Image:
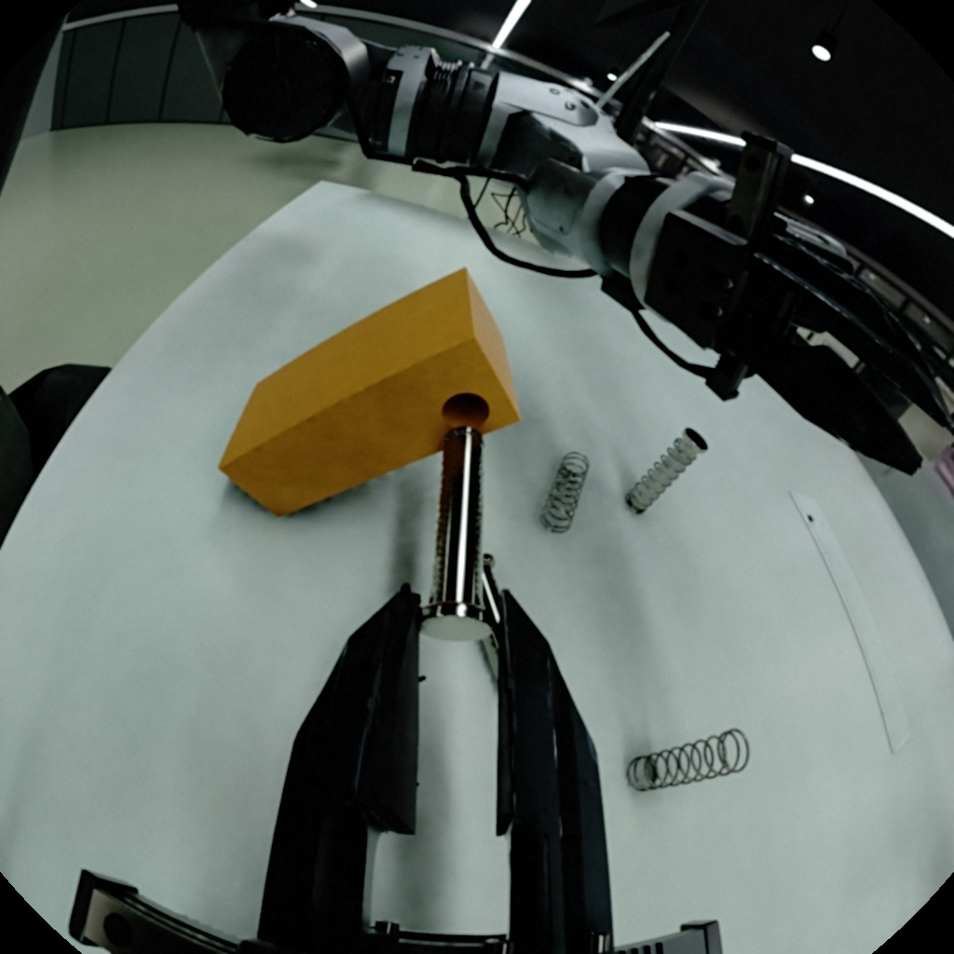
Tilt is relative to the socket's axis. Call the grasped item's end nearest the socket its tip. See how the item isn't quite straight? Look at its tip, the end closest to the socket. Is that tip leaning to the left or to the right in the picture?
Right

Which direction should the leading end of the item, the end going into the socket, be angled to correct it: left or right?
left

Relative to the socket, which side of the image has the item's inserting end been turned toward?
Right

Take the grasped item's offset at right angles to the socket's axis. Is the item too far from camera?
Yes

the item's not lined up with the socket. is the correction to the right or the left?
to the right
